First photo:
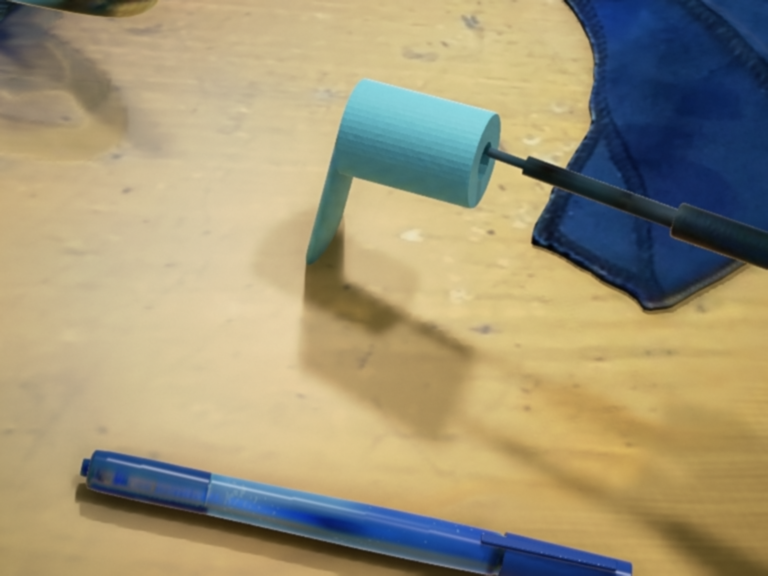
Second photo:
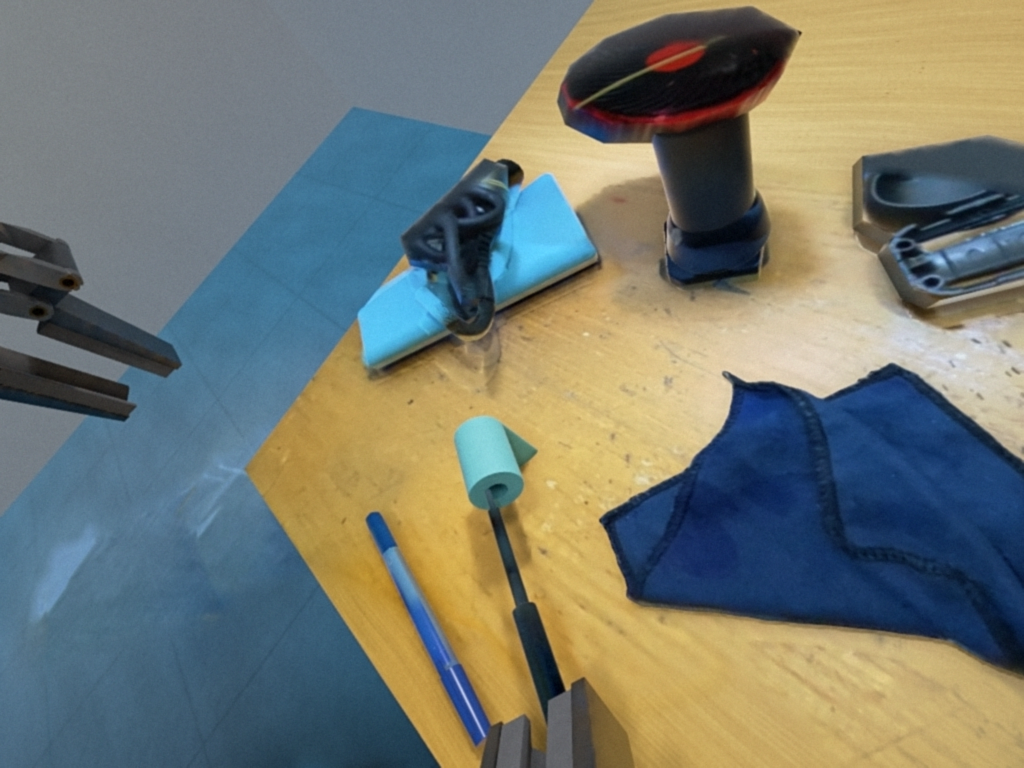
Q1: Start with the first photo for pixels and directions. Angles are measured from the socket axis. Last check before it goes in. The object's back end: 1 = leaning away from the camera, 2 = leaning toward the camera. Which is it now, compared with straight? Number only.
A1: 1
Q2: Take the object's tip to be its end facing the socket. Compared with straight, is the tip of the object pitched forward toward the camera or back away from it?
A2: The tip is pitched forward toward the camera.
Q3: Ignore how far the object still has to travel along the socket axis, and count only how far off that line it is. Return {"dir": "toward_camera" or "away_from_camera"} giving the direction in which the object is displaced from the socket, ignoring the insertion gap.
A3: {"dir": "toward_camera"}
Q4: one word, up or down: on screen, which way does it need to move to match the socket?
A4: down
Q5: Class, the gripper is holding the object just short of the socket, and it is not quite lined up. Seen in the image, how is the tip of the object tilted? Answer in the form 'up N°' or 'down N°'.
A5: up 4°
